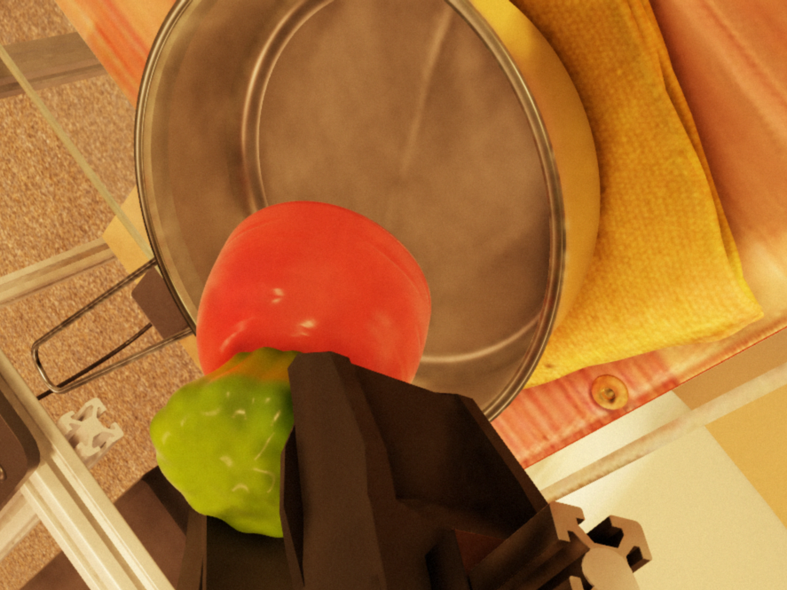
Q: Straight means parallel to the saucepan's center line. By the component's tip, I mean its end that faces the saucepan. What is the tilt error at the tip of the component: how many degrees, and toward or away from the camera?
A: 11° away from the camera

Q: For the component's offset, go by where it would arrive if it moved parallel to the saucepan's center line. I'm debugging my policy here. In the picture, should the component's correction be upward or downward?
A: Upward

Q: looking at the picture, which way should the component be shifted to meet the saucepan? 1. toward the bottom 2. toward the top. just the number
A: 2

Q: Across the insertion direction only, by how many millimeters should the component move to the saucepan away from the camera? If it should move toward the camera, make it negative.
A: +3.0 mm

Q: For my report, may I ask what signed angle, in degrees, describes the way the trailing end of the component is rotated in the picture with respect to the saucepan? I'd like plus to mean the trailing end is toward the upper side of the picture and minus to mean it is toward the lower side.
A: -25°

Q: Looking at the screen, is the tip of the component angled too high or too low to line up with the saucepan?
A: Too high
